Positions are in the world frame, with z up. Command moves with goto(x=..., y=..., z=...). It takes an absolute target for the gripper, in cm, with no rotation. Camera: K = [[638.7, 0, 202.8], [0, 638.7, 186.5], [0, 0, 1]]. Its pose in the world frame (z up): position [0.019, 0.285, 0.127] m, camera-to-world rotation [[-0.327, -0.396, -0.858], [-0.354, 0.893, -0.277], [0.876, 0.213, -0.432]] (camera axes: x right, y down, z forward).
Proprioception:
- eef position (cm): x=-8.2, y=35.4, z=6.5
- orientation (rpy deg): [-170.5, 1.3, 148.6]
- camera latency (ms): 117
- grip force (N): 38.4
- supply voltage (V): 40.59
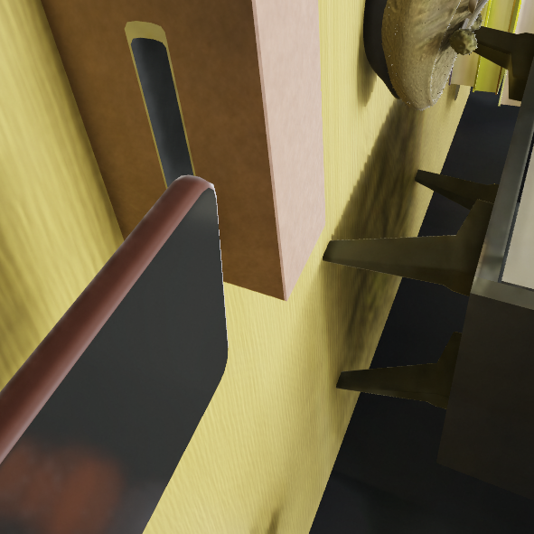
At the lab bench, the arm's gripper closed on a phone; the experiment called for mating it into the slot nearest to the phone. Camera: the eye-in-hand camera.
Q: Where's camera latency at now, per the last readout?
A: 117 ms
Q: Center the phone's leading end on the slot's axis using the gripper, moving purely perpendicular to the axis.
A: goto(x=-6.9, y=34.8, z=3.8)
